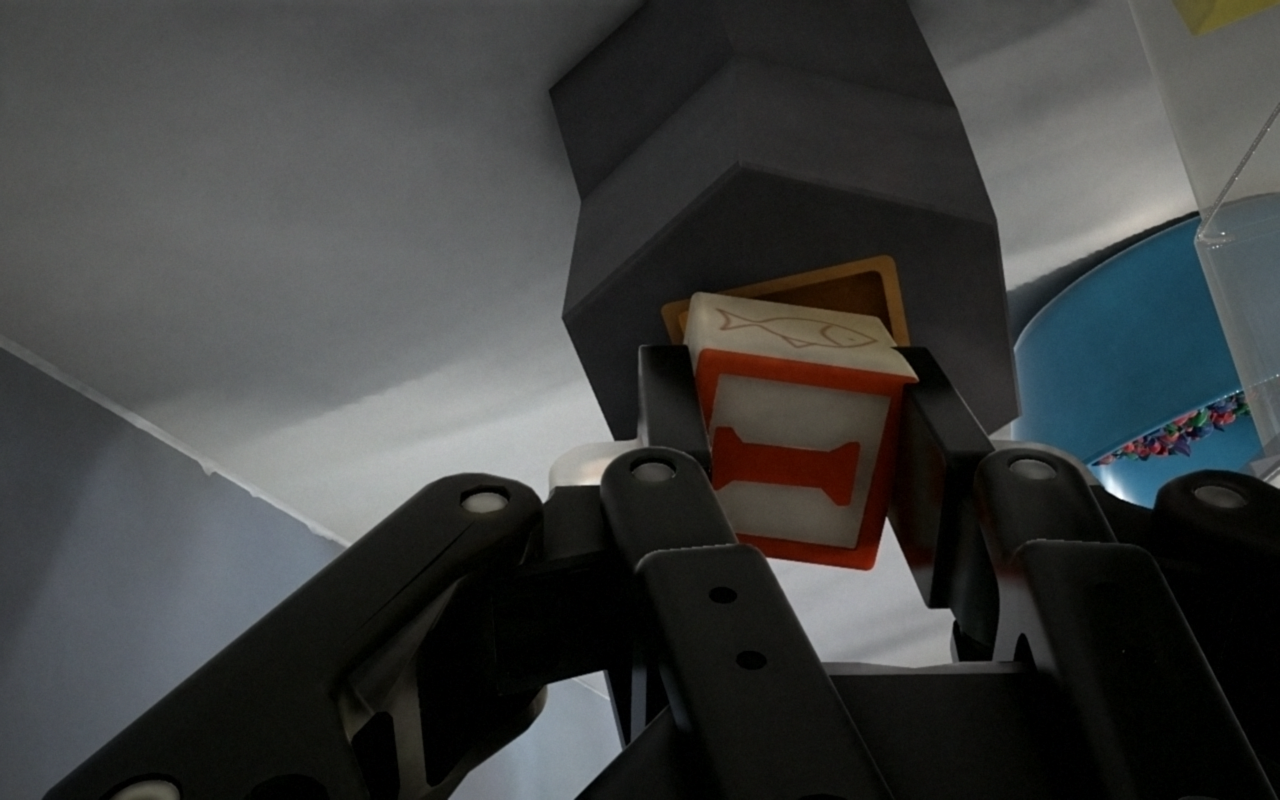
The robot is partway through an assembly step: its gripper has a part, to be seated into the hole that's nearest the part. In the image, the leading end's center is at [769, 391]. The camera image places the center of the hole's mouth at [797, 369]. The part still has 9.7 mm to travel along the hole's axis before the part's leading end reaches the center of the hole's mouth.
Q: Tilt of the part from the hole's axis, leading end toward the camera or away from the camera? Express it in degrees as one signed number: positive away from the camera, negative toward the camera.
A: 20

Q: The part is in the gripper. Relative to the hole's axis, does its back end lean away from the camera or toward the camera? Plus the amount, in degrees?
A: Toward, 20 degrees

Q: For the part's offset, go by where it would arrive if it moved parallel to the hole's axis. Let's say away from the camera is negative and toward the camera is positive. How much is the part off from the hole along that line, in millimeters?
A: +3.8 mm

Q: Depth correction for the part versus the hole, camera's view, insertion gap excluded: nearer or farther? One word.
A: farther

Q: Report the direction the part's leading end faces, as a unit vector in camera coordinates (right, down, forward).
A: [0.01, -0.33, 0.94]

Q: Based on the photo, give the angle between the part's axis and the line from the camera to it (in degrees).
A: 20 degrees

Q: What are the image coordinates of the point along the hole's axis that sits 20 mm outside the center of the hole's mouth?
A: [804, 449]

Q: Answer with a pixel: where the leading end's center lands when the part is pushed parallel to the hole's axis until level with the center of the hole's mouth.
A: [767, 354]

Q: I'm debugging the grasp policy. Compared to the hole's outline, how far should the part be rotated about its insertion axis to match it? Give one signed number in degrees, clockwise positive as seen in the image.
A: -25°

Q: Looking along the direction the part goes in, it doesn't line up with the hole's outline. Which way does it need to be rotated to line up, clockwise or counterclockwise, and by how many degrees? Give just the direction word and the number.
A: counterclockwise 25

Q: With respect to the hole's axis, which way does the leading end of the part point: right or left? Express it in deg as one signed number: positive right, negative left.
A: -5

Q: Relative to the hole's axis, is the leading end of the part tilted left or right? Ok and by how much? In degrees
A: Left, 5 degrees

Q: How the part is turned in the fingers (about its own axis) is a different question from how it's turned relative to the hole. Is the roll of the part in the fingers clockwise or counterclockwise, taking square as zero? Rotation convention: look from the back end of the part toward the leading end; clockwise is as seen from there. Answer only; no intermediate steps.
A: Clockwise

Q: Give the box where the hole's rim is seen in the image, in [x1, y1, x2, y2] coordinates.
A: [674, 268, 912, 457]

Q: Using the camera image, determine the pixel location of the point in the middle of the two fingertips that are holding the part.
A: [776, 411]

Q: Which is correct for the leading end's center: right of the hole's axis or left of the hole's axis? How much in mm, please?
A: Left, 4.9 mm

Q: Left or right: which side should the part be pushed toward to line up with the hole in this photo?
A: right

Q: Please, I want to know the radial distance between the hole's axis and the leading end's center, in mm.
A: 6.2 mm
